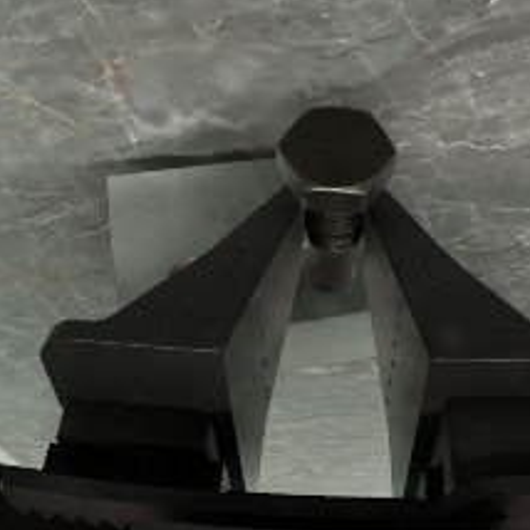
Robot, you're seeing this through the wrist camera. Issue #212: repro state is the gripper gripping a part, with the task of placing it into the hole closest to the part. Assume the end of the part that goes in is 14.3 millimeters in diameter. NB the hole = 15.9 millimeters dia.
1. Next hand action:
Tilt the part's back end 4 deg right and 8 deg farther from the camera, pivoting on its leading end. Move the part 1 mm left and 1 mm farther from the camera. Then push it straight in.
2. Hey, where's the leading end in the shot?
(334, 232)
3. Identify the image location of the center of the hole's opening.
(325, 265)
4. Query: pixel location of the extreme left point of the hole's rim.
(295, 260)
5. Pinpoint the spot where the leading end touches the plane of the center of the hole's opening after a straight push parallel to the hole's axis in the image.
(327, 268)
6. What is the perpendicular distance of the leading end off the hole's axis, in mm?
1 mm
